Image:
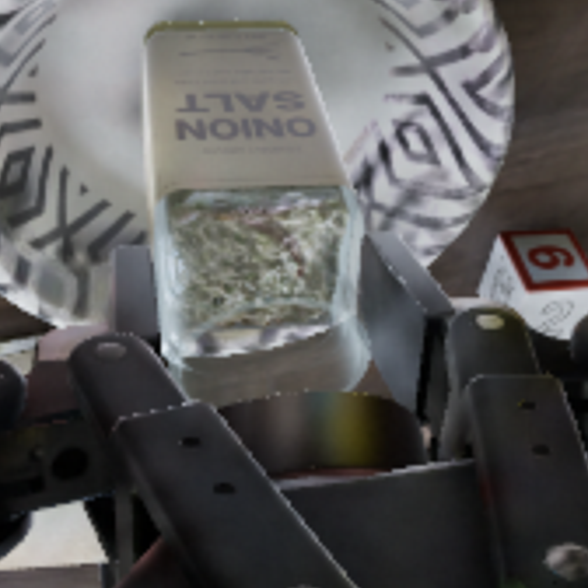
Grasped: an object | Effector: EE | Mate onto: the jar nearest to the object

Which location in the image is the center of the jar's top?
[271, 367]

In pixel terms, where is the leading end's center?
[286, 455]

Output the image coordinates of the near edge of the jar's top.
[259, 299]

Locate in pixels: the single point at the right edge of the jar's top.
[371, 347]

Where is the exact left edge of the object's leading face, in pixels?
[151, 472]

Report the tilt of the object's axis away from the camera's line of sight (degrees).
66.0

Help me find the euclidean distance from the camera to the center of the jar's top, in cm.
17.3 cm

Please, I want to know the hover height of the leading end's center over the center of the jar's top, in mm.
27.8

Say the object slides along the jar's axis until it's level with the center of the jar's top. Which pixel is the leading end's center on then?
[263, 330]

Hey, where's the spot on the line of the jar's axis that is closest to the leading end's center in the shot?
[293, 489]

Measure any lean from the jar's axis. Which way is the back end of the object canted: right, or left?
It's canted left.

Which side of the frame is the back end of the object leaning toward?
Left

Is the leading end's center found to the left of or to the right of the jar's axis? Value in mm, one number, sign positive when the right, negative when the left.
-0.2

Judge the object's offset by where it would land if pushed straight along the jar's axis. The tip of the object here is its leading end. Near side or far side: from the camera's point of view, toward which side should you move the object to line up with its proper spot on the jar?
Far side

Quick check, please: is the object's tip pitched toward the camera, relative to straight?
Yes
